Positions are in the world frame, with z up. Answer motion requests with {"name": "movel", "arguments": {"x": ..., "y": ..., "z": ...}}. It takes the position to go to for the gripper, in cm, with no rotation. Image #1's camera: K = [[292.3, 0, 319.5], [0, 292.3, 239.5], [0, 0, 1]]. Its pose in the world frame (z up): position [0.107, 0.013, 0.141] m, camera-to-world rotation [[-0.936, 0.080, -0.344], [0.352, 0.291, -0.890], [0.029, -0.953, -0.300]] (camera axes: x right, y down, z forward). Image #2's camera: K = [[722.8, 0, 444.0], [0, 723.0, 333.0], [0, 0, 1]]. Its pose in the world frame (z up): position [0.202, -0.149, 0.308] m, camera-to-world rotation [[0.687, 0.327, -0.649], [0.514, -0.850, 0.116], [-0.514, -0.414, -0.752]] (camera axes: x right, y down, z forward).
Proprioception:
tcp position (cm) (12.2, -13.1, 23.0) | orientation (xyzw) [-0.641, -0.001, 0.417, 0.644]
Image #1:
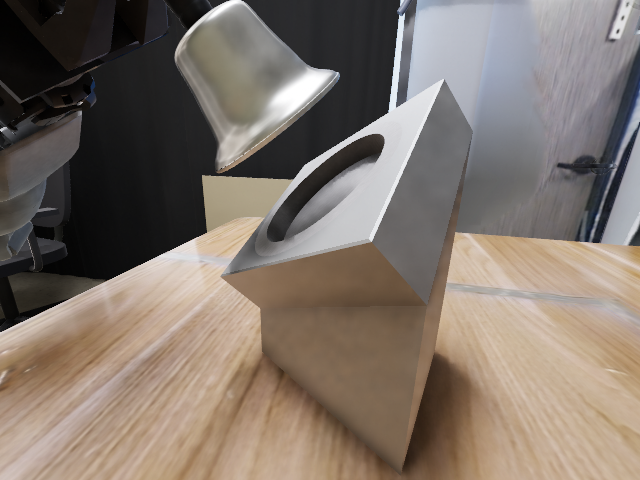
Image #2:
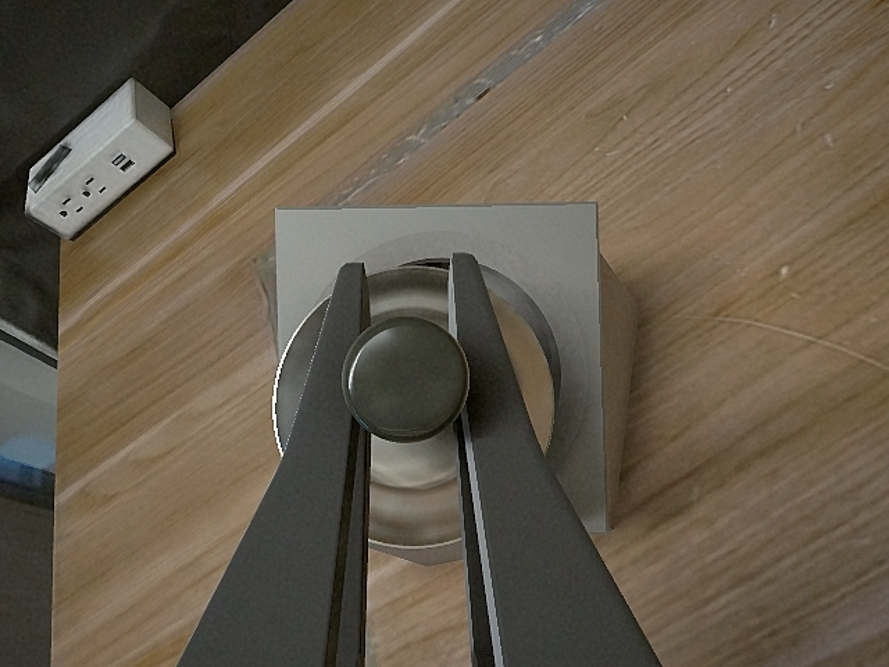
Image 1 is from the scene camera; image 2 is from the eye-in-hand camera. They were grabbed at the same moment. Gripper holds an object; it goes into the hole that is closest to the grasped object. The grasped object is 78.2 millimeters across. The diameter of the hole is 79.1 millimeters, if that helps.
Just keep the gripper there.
{"name": "movel", "arguments": {"x": 12.2, "y": -13.1, "z": 23.0}}
